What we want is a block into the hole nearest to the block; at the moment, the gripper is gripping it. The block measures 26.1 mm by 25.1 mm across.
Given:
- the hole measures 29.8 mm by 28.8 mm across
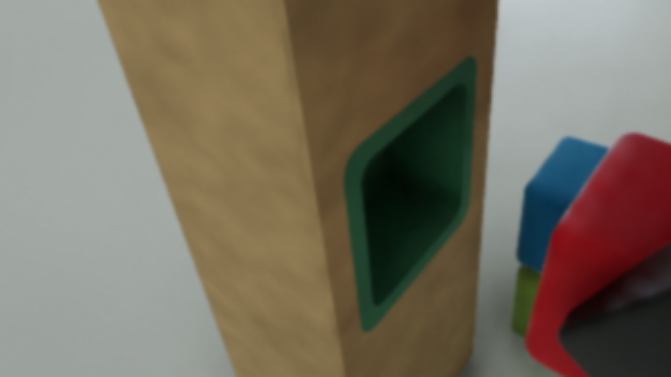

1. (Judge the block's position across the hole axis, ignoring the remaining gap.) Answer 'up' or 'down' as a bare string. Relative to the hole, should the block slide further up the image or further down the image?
down
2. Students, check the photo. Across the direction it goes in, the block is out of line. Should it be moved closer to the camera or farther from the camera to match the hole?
Farther
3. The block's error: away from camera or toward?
Toward the camera.
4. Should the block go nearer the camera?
No
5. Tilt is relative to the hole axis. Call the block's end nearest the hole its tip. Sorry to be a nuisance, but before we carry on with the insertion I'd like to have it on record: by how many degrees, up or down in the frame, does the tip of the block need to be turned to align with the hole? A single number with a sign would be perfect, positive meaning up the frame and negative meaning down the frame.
-4°
